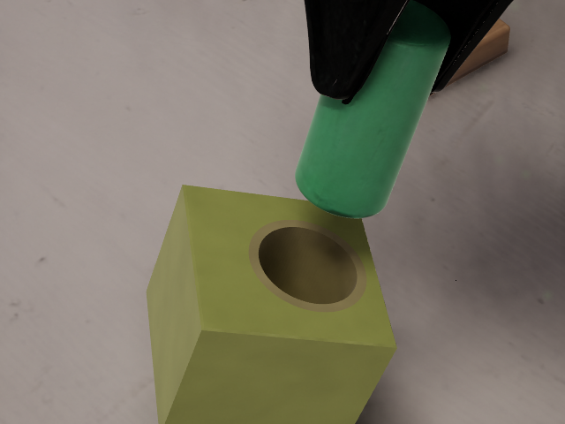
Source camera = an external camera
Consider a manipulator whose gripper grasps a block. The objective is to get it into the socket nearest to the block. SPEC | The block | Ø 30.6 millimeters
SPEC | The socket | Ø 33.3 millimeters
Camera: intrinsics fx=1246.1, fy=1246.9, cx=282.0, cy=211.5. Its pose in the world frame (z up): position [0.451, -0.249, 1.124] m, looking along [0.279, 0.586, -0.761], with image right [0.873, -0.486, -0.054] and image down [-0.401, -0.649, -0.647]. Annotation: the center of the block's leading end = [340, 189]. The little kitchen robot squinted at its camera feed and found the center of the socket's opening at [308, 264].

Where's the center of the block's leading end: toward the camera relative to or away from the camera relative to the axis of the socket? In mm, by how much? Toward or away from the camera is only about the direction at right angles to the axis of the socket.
11.7 mm away
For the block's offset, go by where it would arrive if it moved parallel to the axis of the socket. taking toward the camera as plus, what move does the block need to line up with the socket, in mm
+11.7 mm
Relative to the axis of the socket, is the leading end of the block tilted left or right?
right
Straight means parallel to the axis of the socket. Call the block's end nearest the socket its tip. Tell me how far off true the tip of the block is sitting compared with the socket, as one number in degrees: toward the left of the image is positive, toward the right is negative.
-4°
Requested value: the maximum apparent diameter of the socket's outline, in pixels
104
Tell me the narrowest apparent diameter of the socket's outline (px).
69
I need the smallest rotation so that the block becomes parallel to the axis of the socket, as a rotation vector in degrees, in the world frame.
[5, 0, -2]
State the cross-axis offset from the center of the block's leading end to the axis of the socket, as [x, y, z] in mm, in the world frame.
[-7.8, -8.4, 2.5]
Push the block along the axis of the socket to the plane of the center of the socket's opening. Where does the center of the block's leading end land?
[316, 242]
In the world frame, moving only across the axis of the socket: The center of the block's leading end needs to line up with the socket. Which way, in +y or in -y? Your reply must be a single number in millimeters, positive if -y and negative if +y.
8.4
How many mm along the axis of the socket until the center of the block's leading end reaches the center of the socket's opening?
23.5 mm
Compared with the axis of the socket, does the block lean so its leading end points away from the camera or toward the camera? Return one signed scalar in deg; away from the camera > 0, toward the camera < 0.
-3
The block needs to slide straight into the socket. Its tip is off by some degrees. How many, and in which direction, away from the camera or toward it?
3 degrees, toward the camera.
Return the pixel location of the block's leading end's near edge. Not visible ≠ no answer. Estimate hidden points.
[328, 215]
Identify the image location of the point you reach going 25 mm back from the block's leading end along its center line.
[363, 124]
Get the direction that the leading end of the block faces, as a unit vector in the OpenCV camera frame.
[-0.25, 0.77, 0.59]
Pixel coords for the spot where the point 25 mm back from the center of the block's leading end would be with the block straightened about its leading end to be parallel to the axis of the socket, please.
[367, 128]
